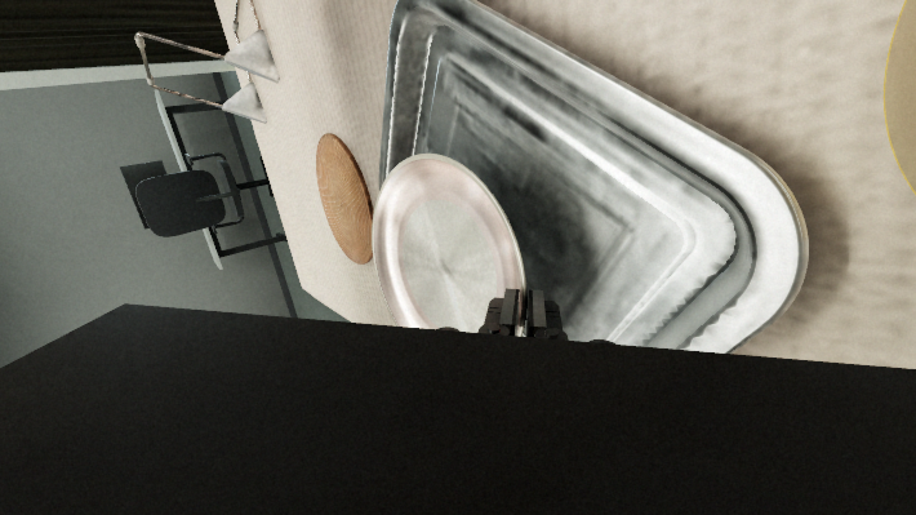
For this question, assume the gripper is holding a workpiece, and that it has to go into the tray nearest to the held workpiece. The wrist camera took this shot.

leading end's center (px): [444, 269]
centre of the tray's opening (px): [487, 216]
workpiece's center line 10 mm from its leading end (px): [432, 273]
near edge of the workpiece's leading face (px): [506, 253]
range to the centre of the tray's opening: 24.4 cm
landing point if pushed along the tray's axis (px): [473, 259]
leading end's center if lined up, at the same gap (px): [456, 226]
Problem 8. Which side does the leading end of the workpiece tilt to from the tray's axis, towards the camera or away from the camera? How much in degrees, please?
away, 8.2°
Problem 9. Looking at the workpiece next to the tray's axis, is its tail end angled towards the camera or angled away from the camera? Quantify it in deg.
towards, 8.2°
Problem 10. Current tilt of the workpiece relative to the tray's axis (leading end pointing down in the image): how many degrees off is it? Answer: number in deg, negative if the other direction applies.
2.8
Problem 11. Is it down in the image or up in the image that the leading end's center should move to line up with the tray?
up
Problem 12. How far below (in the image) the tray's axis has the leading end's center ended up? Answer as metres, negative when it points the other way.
0.0224
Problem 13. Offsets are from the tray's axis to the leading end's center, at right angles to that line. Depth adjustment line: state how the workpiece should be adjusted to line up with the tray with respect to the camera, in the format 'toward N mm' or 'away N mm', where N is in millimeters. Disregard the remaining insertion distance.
toward 28.8 mm
